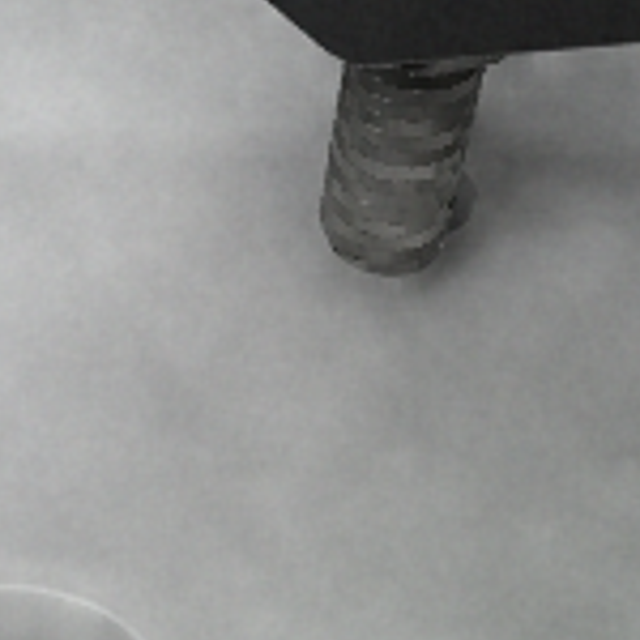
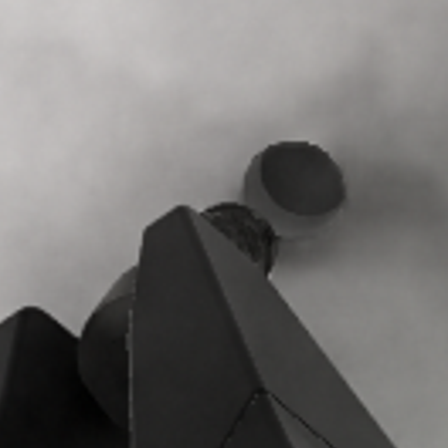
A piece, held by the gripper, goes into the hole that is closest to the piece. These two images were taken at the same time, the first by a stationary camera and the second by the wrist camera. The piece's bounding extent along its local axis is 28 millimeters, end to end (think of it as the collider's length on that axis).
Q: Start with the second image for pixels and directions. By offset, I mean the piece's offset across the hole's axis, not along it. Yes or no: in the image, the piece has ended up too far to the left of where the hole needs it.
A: Yes

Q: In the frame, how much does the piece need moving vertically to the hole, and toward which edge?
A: 4.7 mm, toward the top edge

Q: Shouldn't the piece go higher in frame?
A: Yes

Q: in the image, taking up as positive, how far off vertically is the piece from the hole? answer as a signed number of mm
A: -4.7 mm

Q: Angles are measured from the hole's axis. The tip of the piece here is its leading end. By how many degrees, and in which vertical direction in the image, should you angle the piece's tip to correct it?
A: 6.5° down

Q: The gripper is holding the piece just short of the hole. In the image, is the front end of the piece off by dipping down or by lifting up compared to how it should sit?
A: up
